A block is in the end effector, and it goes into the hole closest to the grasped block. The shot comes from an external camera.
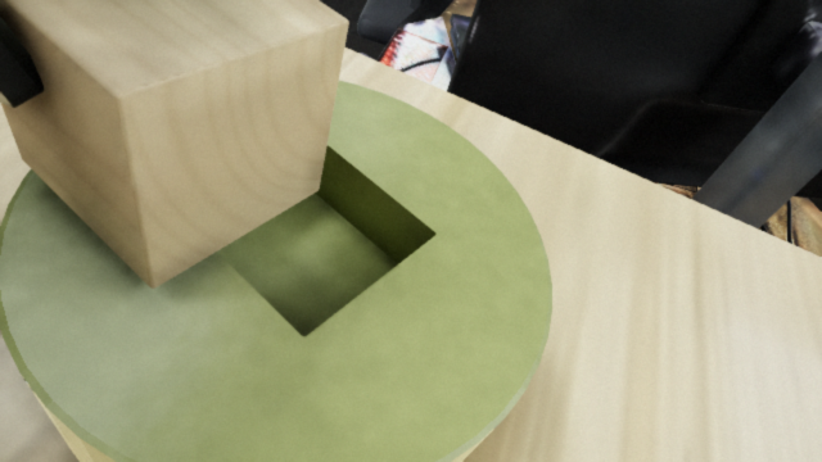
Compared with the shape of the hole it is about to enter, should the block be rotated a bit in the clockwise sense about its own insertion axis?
Yes

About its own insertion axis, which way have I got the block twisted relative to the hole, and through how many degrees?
Counterclockwise, through 2 degrees.

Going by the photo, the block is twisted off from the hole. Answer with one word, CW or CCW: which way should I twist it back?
CW

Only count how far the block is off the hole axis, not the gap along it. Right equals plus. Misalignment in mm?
-33.8 mm

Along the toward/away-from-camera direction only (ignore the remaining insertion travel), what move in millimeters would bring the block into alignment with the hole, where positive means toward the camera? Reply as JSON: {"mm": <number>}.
{"mm": 8.8}
